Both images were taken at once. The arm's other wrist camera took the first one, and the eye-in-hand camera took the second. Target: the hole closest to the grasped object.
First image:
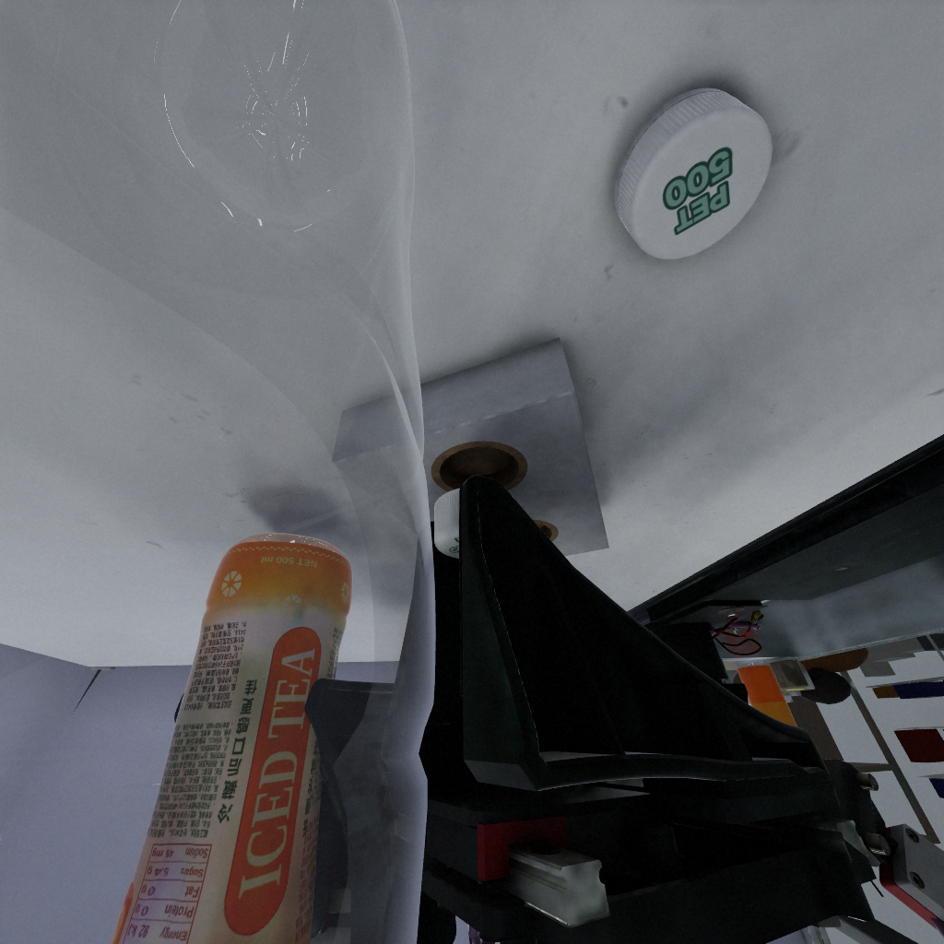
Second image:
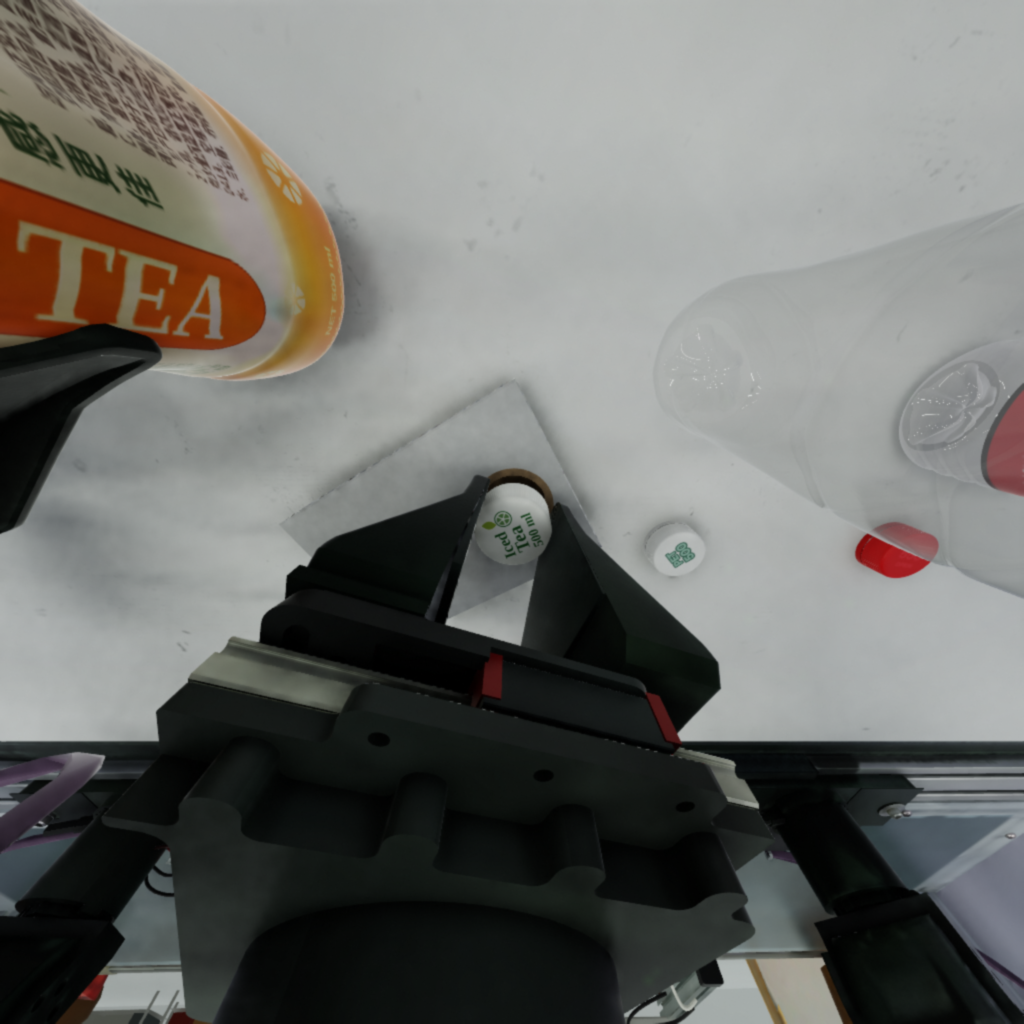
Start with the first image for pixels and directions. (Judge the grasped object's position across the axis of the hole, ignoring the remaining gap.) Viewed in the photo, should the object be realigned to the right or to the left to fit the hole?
Right
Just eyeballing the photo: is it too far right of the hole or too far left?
It's too far left.
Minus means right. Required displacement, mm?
-2.3 mm
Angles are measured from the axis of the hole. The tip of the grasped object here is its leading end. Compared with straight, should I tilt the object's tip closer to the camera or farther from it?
Farther from the camera.
